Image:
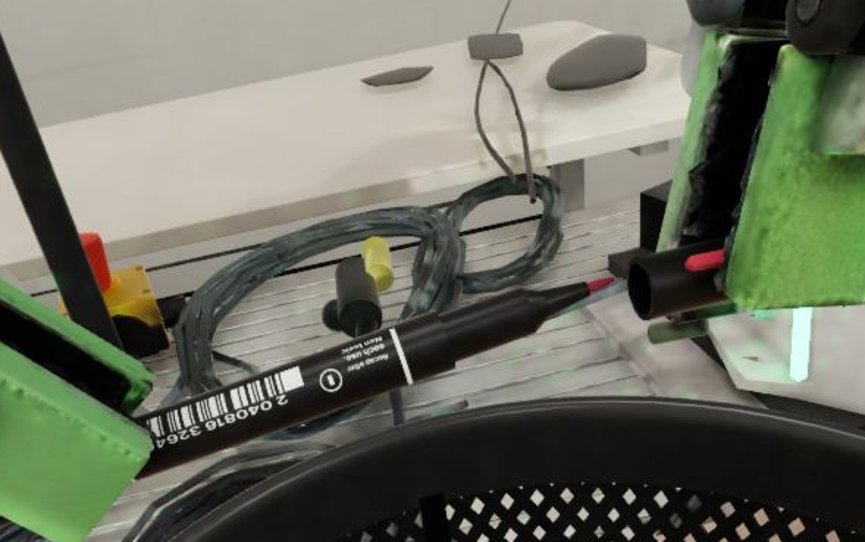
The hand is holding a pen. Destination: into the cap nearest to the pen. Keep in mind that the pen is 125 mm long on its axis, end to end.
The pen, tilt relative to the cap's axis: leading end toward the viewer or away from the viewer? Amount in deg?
3° toward
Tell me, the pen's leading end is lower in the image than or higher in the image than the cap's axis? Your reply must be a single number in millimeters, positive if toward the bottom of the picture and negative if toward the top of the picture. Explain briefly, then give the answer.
Leading end at (614, 278), cap at (639, 289)
Gap along the axis ≈ 2.2 mm
Pushed straight in, it lands at (627, 276)
Its miss has a component of 15.8 px toward the top of the picture
Scale that way ≈ 5.92 px/mm
Offset = 15.8 / 5.92 = 2.7 mm
Final answer: -2.7
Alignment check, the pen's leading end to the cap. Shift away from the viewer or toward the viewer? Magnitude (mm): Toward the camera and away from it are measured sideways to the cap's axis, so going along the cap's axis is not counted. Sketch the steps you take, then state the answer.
Leading end at (614, 278), cap at (639, 289)
Gap along the axis ≈ 2.2 mm
Pushed straight in, it lands at (627, 276)
Its miss has a component of 9.6 px away from the viewer
Scale that way ≈ 2.23 px/mm
Offset = 9.6 / 2.23 = 4.3 mm
Final answer: 4.3 mm toward
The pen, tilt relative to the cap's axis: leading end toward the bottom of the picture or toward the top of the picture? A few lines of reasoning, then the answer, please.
Leading end at (614, 278)
50 mm back along its center line: (341, 376)
If it were straight, that would be at (332, 345)
The difference has a component of 32.5 px toward the bottom of the picture
At about 5.84 px/mm, that's 32.5 / 5.84 = 5.6 mm
Its rear end leans asin(5.6 / 50) = 6° that way, so its leading end points toward the top of the picture
Final answer: Up
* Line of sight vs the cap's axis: 69°
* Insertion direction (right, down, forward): [0.97, -0.23, 0.04]
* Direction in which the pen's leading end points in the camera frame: [0.94, -0.33, -0.03]
